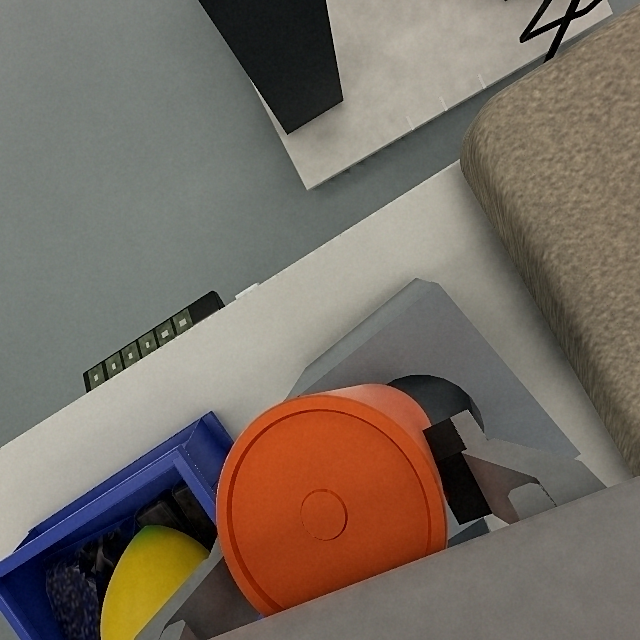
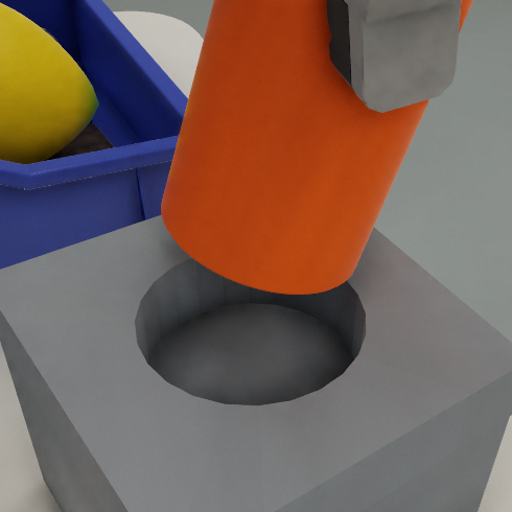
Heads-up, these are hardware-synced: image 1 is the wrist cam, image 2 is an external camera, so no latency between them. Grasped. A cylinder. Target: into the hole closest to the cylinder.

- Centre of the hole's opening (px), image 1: [420, 433]
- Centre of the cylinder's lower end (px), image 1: [374, 443]
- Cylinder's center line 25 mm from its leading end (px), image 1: [365, 455]
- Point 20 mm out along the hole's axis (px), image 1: [426, 456]
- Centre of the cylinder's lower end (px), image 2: [261, 232]
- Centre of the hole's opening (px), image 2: [253, 317]
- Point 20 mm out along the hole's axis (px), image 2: [252, 249]
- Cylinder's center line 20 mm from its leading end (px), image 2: [286, 160]
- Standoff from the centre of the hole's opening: 9.7 mm
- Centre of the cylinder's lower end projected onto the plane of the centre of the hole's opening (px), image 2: [261, 263]
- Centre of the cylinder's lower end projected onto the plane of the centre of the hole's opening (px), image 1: [374, 433]
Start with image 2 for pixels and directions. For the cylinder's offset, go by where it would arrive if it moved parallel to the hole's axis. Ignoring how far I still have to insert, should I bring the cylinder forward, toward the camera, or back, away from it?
I should bring it forward.
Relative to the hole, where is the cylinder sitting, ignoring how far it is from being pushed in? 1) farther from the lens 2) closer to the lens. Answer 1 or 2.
1
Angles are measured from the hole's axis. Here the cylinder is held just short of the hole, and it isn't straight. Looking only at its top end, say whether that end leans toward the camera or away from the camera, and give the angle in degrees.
Away from the camera, 5°
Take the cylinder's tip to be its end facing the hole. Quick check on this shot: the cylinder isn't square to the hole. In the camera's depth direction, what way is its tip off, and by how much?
Toward the camera, 5°
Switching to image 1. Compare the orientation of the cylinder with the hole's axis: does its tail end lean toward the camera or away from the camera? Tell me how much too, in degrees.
16 deg toward
